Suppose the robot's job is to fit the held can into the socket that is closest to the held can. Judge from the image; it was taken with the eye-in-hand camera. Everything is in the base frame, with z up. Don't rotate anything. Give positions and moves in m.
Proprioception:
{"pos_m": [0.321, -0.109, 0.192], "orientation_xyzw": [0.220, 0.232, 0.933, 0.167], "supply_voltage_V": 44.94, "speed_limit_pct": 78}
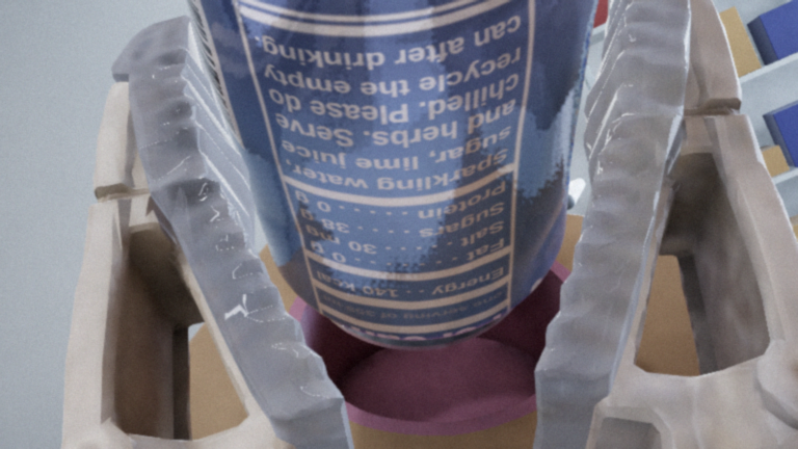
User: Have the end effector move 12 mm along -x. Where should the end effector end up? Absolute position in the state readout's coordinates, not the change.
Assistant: [0.309, -0.109, 0.192]
